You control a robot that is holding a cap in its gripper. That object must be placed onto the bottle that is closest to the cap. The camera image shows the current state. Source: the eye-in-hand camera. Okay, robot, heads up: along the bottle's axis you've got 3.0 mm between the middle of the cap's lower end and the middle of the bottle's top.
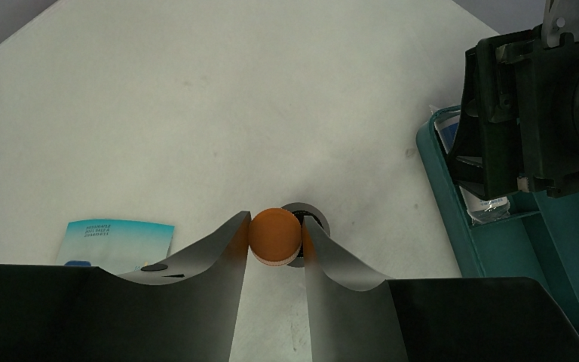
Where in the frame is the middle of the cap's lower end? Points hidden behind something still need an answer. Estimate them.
[275, 240]
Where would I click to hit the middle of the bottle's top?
[303, 232]
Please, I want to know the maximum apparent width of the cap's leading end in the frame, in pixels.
52 px
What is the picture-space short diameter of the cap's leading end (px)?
51 px
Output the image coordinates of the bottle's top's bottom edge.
[303, 254]
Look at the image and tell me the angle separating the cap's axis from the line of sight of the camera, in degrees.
12°
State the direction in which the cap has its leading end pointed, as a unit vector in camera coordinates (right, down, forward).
[-0.01, 0.41, 0.91]
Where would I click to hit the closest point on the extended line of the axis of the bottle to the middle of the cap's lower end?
[303, 232]
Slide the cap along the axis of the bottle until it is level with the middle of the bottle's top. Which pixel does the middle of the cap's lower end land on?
[275, 240]
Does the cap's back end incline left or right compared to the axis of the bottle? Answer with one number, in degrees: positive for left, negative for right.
+2
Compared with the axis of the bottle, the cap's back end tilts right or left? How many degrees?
left, 2°
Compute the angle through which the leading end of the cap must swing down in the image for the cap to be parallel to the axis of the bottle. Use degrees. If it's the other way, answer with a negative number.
-12
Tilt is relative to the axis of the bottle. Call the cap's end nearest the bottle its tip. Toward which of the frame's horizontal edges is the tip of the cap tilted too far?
Toward the bottom edge
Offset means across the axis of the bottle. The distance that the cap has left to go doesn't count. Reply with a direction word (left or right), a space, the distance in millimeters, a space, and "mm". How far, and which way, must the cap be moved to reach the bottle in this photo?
right 15.9 mm
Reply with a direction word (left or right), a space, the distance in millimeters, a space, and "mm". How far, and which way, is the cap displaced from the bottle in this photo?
left 15.9 mm
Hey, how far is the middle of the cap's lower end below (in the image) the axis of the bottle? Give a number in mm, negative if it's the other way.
+4.3
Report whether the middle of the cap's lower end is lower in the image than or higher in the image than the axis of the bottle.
lower
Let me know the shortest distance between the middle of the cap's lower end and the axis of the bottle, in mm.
16.5 mm
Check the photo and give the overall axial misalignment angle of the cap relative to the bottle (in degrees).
12°
